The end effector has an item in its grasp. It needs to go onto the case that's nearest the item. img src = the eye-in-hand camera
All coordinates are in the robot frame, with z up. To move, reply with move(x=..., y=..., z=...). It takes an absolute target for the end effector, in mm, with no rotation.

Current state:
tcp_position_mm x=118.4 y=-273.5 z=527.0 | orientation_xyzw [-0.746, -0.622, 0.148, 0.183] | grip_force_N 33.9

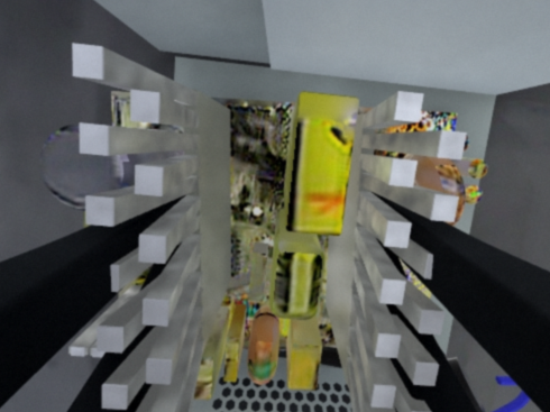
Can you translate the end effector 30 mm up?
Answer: move(x=118.4, y=-273.5, z=557.0)
